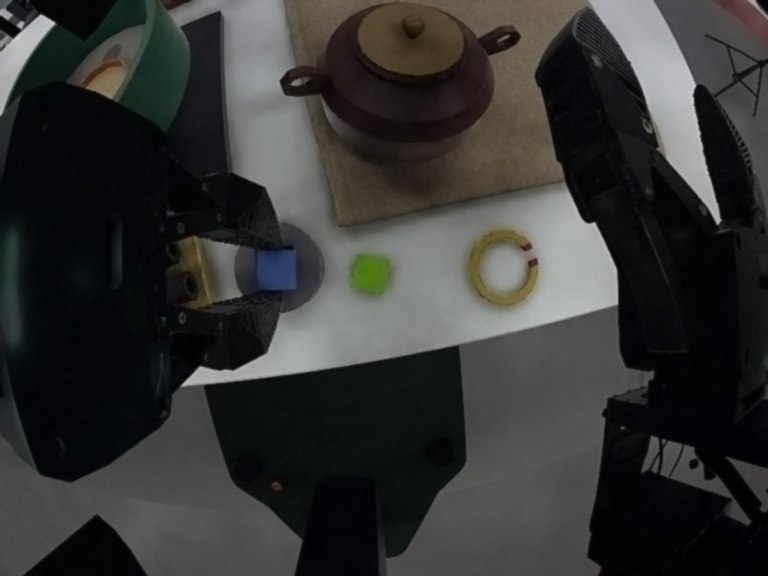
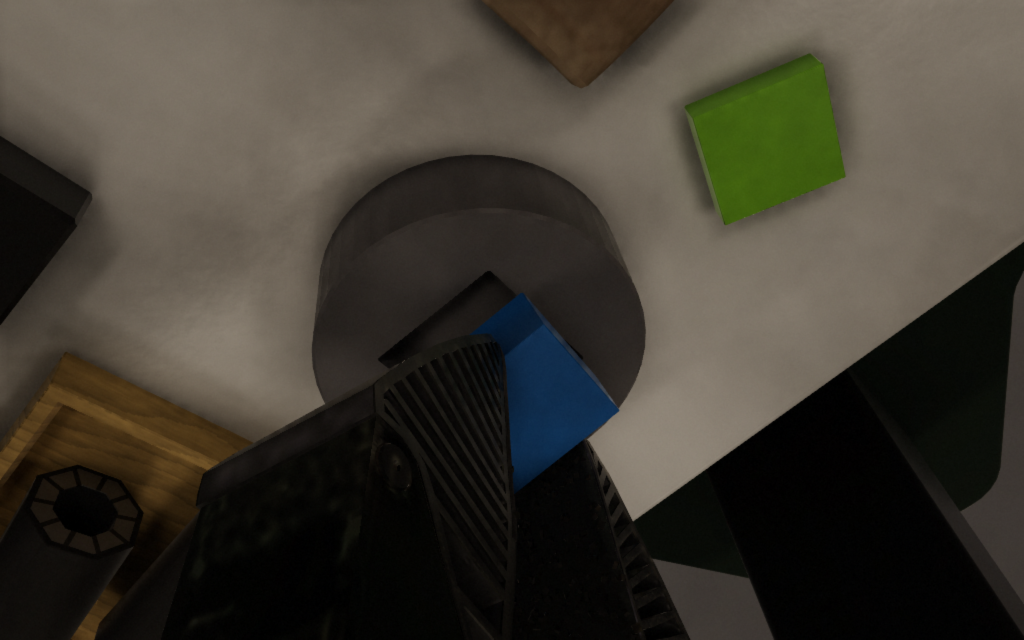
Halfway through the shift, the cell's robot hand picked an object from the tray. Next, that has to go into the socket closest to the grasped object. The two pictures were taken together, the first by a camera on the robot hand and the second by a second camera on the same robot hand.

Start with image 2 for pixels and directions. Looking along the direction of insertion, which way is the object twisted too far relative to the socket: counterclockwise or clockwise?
clockwise

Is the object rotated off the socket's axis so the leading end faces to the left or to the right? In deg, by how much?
Left, 10.4 degrees

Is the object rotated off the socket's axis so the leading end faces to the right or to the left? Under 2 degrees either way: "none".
Left

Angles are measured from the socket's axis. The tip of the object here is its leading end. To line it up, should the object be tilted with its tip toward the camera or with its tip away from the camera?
Tilt it 4.9° with its tip toward the camera.

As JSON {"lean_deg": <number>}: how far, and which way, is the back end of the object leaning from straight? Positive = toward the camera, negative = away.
{"lean_deg": 4.9}
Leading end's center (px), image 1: [277, 270]
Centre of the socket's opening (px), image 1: [275, 267]
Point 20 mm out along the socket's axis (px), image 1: [266, 267]
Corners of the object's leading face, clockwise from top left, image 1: [259, 252], [296, 251], [296, 288], [260, 289]
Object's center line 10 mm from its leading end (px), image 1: [276, 270]
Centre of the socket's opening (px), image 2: [482, 358]
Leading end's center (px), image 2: [507, 377]
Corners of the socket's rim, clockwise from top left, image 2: [376, 359], [489, 269], [584, 357], [476, 436]
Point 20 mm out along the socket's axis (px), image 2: [493, 431]
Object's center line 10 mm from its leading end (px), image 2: [524, 408]
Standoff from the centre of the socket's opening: 7 mm
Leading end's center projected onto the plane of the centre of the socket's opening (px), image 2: [503, 354]
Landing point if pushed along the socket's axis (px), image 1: [280, 270]
